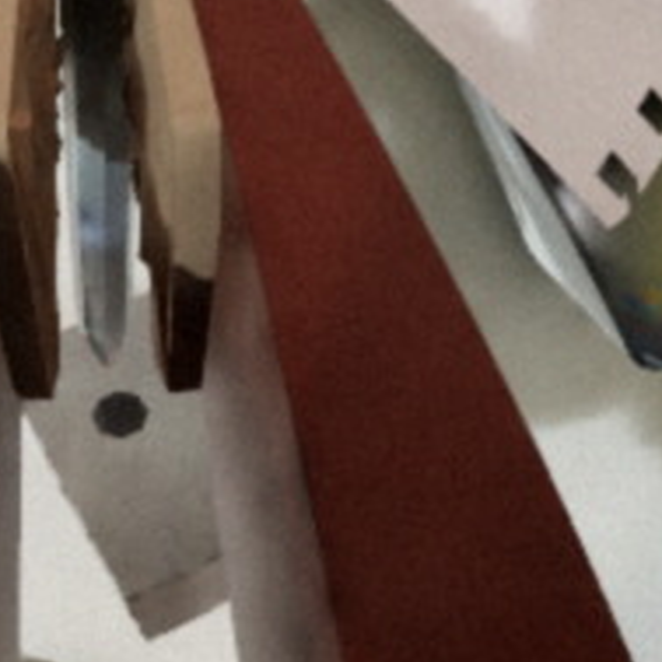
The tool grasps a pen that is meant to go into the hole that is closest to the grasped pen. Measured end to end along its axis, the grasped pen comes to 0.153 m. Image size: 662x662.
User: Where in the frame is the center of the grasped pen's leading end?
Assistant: (107,363)

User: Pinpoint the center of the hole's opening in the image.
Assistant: (120,414)

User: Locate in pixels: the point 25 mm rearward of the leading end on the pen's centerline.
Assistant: (102,282)

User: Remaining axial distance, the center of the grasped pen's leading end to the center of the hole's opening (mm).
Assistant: 11.4 mm

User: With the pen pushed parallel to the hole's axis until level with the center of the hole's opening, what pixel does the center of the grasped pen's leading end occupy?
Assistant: (118,400)

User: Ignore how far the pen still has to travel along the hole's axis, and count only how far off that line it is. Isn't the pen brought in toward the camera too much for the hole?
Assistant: No

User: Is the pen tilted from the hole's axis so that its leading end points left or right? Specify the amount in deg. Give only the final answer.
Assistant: 5° left

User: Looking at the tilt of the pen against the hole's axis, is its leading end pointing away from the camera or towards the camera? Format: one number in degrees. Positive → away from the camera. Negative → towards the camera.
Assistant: 10

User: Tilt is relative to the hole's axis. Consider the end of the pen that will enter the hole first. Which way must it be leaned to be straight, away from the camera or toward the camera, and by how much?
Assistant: Toward the camera, 10°
